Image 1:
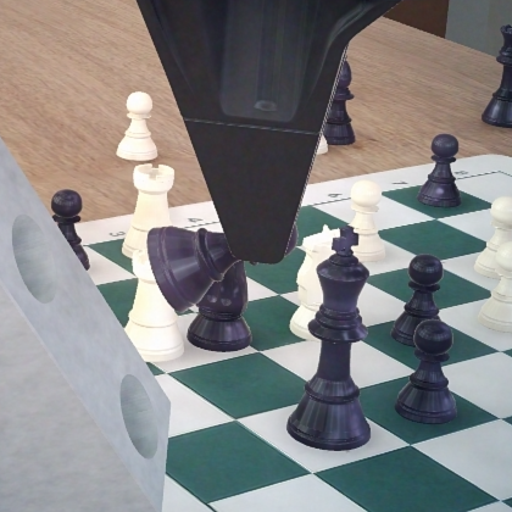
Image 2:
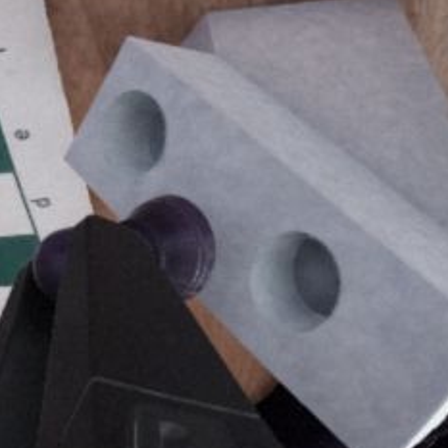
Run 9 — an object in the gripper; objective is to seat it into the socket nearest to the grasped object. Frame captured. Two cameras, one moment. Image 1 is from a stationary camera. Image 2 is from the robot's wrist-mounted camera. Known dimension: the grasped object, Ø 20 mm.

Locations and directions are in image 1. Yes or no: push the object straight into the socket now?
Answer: No. Swing the object's back end 3° toward the bottom of the picture, pivoting on its leading end. Move the object 11 mm toward the top of the picture and 8 mm toward the viewer. Then push it straight in.
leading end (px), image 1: (167, 270)
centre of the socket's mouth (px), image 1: (34, 258)
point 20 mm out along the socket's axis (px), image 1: (114, 233)
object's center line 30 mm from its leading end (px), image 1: (289, 225)
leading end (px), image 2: (171, 248)
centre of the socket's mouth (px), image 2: (293, 282)
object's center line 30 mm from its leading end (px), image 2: (51, 268)
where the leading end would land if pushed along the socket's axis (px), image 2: (248, 239)
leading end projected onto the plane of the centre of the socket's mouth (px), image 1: (62, 302)
